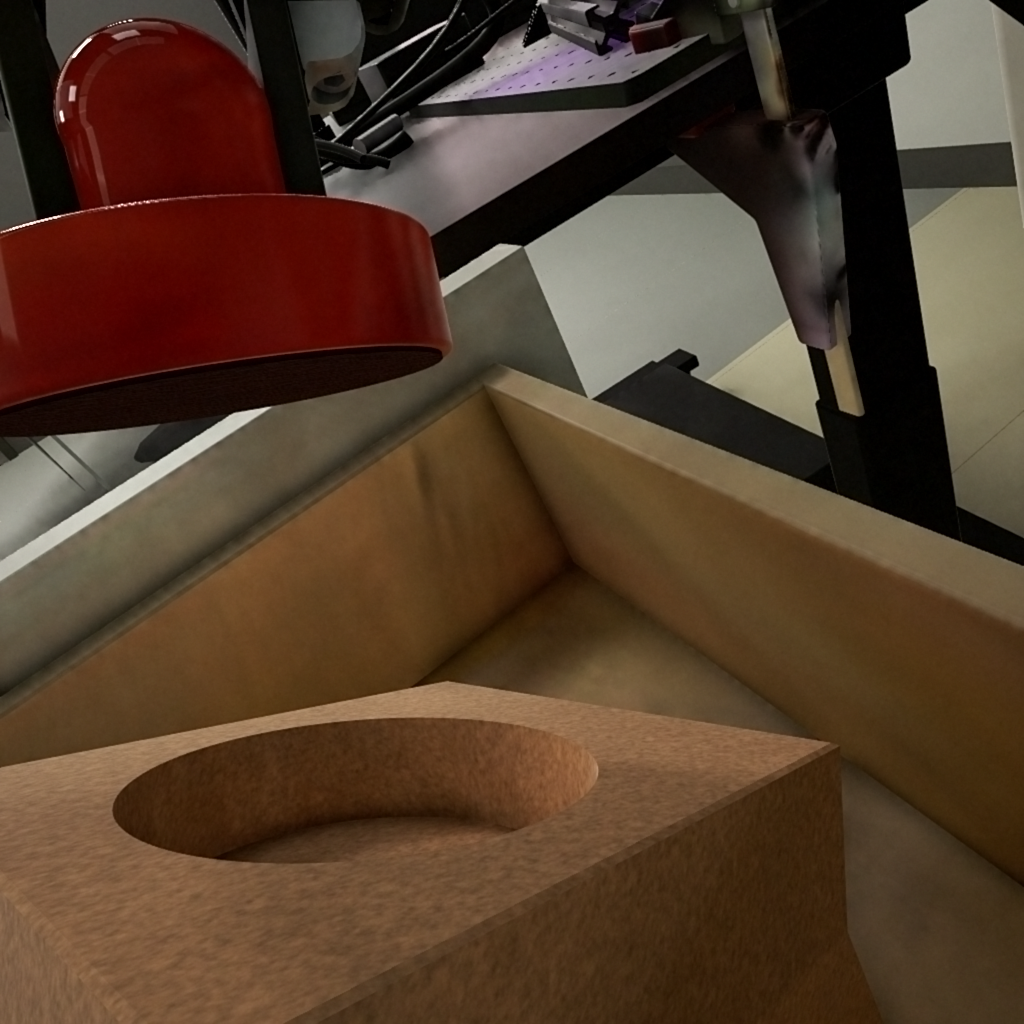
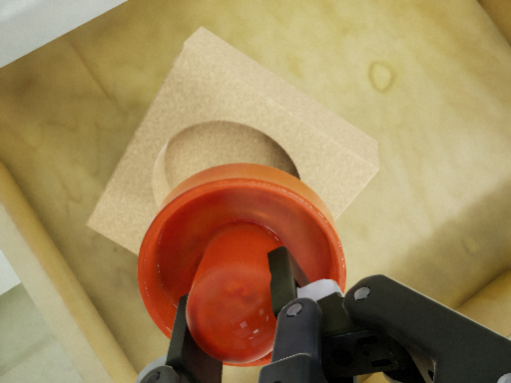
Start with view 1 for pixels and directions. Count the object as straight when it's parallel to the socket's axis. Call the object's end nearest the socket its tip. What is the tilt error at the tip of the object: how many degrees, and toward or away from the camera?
6° away from the camera
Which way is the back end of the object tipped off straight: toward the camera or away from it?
The back end is tipped toward the camera.
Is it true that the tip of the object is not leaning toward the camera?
Yes
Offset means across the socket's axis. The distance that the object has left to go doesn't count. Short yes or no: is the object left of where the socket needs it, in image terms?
Yes
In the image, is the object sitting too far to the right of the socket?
No
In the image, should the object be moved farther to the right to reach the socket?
Yes
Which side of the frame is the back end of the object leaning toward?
Left
